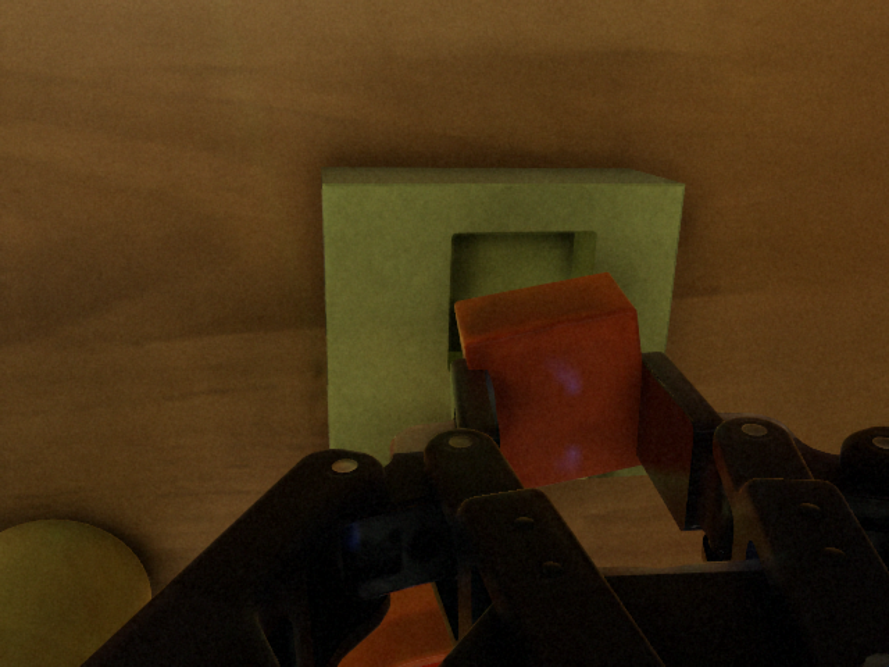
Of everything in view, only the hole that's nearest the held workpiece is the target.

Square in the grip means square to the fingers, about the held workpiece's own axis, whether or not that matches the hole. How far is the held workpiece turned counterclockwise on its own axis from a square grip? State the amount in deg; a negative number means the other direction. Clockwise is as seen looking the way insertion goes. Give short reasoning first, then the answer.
Across its leading end, its midline runs from (465, 370) to (617, 341)
Square in the fingers, that would run from (464, 358) to (617, 353)
So it's rolled about 9° counterclockwise
Final answer: 9

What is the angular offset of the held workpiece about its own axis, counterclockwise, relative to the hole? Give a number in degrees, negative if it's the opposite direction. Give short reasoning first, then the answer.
Across its leading end, its midline runs from (465, 370) to (617, 341)
Matched to the hole, that would run from (464, 355) to (617, 356)
So it's rolled about 12° counterclockwise
Final answer: 12

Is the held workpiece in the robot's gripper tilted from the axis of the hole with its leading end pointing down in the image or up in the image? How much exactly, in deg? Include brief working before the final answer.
Leading end at (541, 356)
20 mm back along its center line: (556, 390)
If it were straight, that would be at (567, 386)
The difference has a component of 3.0 px down in the image
At about 4.25 px/mm, that's 3.0 / 4.25 = 0.7 mm
Its back end leans asin(0.7 / 20) = 2° that way, so its leading end points up in the image
Final answer: 2 deg up

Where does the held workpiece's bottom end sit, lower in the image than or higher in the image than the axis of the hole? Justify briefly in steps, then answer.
Leading end at (541, 356), hole at (521, 303)
Gap along the axis ≈ 16.7 mm
Pushed straight in, it lands at (523, 334)
Its miss has a component of 31.5 px down in the image
Scale that way ≈ 3.65 px/mm
Offset = 31.5 / 3.65 = 8.6 mm
Final answer: Lower
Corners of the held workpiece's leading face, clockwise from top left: (452, 300), (609, 270), (625, 408), (478, 435)
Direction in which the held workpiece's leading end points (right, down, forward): [-0.04, -0.35, 0.94]
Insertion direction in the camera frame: [-0.16, -0.31, 0.94]
